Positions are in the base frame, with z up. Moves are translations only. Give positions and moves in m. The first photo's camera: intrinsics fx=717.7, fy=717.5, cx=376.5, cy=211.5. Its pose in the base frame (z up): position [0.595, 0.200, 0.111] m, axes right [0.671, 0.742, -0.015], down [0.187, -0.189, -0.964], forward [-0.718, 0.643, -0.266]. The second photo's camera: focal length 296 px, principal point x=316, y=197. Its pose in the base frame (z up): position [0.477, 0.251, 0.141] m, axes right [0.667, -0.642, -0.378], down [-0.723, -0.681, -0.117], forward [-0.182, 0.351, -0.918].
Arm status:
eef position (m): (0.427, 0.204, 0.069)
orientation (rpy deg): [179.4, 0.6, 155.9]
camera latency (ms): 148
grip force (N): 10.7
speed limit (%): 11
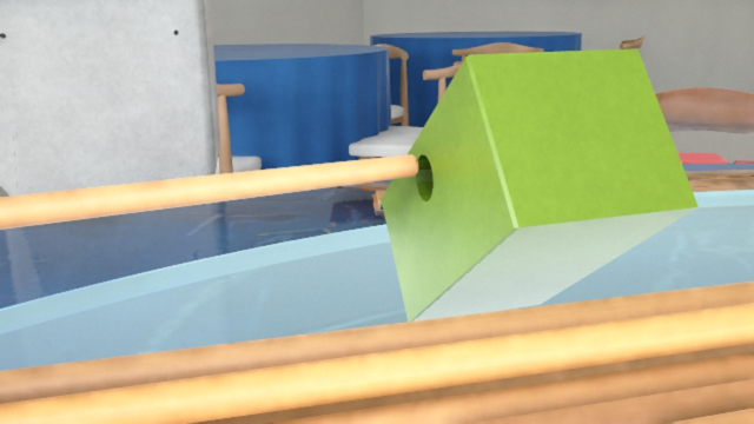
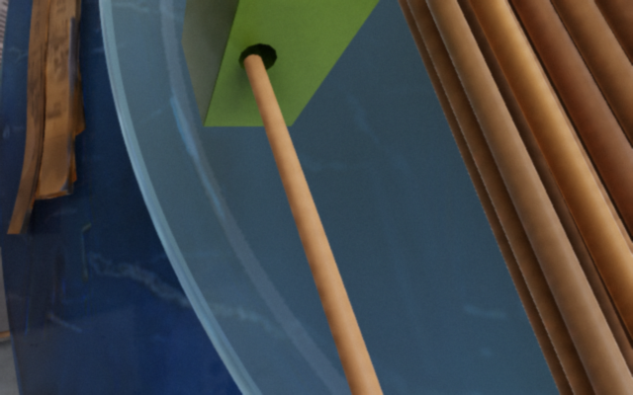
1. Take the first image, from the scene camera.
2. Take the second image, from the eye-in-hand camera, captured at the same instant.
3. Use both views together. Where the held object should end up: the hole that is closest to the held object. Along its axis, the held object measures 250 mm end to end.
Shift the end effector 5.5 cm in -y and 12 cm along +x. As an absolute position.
(0.547, 0.149, 0.069)

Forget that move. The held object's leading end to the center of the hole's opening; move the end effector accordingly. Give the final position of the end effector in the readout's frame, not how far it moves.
(0.428, 0.206, 0.066)
